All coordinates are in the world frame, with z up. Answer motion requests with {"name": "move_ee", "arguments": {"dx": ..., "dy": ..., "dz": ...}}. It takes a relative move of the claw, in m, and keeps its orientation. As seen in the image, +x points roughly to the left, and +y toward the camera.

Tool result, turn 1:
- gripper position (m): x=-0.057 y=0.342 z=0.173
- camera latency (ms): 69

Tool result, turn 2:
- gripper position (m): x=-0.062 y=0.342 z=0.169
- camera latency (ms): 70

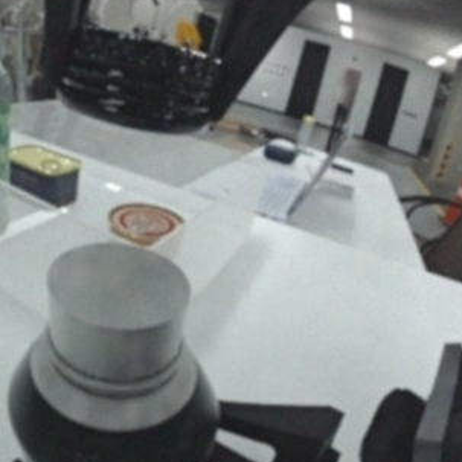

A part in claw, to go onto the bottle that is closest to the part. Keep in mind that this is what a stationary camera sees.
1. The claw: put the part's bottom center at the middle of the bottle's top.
{"name": "move_ee", "arguments": {"dx": -0.004, "dy": 0.021, "dz": -0.034}}
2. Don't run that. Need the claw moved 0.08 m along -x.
{"name": "move_ee", "arguments": {"dx": -0.080, "dy": 0.000, "dz": 0.000}}
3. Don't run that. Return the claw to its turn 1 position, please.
{"name": "move_ee", "arguments": {"dx": 0.005, "dy": 0.000, "dz": 0.004}}
